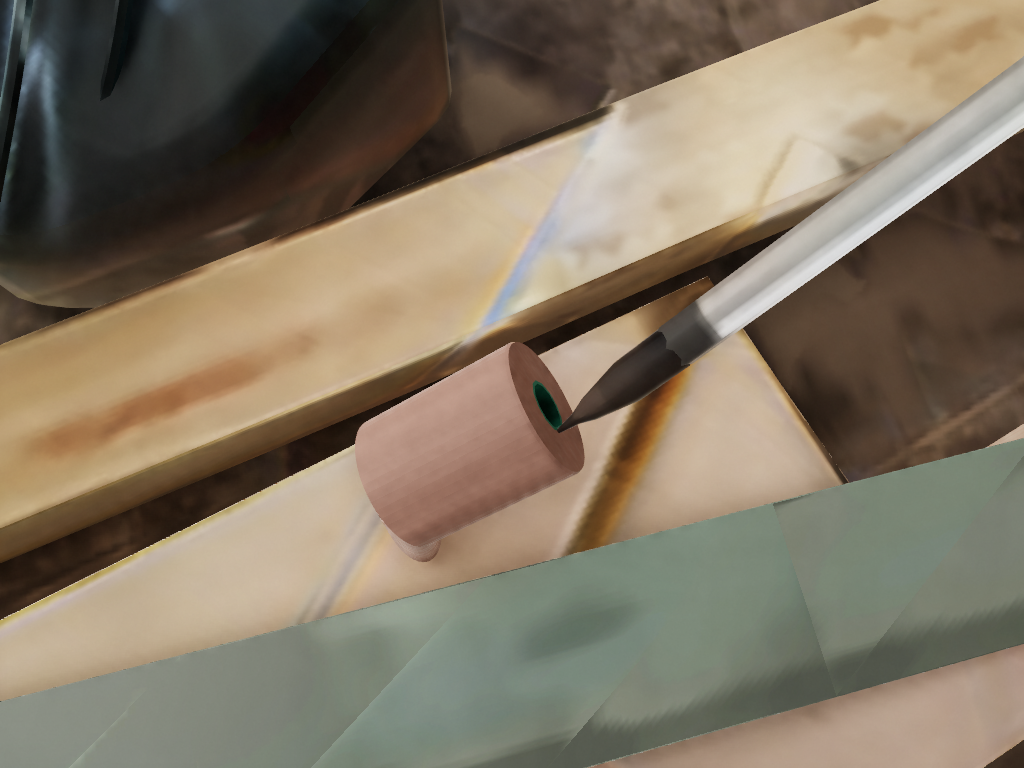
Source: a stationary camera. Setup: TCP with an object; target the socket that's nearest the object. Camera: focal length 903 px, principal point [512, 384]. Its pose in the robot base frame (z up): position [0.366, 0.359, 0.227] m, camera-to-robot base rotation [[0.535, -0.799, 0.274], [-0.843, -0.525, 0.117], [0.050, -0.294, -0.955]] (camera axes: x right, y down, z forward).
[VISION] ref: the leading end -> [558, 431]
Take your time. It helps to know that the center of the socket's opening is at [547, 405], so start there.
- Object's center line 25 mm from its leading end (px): [676, 345]
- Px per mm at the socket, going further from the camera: 1.6
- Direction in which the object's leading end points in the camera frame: [-0.74, 0.57, 0.37]
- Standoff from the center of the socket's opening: 2 mm
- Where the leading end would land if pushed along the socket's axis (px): [547, 436]
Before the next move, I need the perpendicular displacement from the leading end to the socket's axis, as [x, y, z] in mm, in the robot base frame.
[6.4, 3.3, -6.0]
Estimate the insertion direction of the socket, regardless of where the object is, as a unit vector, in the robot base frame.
[-0.72, 0.51, -0.48]
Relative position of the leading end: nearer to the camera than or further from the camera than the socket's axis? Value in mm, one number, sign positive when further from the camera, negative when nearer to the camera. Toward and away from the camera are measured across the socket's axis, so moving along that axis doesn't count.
-8
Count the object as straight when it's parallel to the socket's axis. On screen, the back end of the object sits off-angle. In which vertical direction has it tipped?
Up
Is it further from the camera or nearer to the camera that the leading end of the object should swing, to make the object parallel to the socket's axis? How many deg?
4° nearer
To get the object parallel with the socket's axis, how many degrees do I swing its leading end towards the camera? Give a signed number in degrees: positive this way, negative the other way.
4
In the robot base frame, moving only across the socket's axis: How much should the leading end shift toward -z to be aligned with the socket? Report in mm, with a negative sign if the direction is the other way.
6
